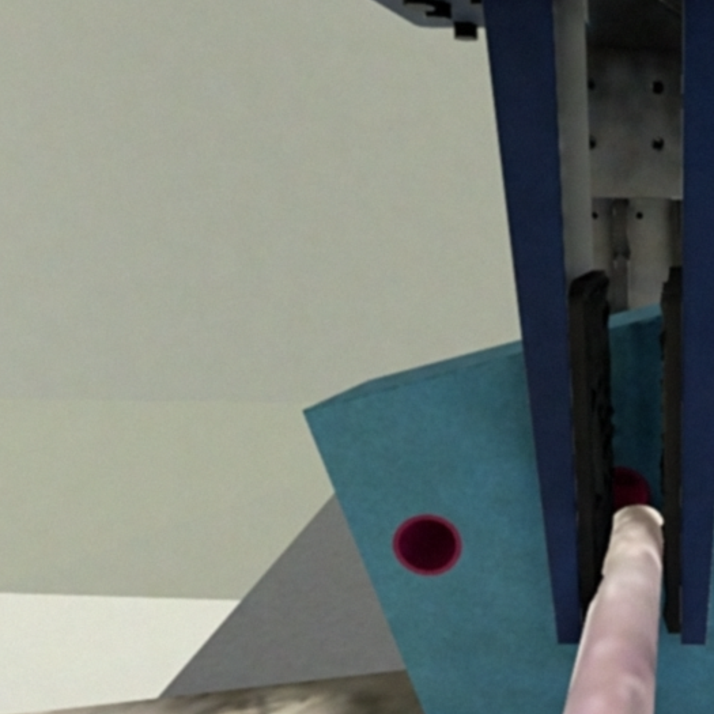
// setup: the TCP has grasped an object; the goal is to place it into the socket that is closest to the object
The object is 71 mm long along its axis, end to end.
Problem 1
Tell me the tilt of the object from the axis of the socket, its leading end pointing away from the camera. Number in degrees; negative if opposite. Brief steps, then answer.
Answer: If it were straight, the object would be seen about 25° from end-on
It's seen about 27° from end-on
Its tail end leans 27 - 25 = 2° farther from the camera, so its leading end points closer to the camera
Answer: -2

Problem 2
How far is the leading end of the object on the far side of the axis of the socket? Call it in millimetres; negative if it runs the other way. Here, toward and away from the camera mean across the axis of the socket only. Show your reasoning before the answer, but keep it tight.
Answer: Leading end at (636, 528), socket at (616, 497)
Gap along the axis ≈ 5.8 mm
Pushed straight in, it lands at (638, 515)
Its miss has a component of 12.7 px farther from the camera
Scale that way ≈ 4.83 px/mm
Offset = 12.7 / 4.83 = 2.6 mm
Answer: +2.6
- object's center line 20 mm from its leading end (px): (627, 587)
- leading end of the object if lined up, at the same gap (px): (612, 510)
